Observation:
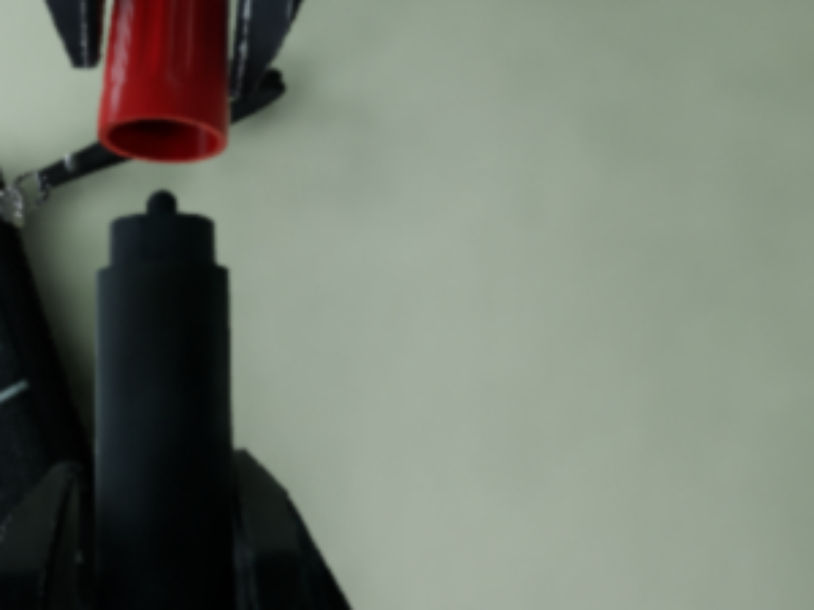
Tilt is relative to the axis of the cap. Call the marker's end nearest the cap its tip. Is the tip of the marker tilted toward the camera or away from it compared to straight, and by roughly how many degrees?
Toward the camera, 3.2°
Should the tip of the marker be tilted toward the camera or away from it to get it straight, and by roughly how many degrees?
Away from the camera, 3.2°
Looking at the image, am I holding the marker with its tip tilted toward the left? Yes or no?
Yes
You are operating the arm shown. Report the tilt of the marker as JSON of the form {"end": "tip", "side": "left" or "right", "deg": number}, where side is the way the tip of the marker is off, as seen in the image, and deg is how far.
{"end": "tip", "side": "left", "deg": 4.3}
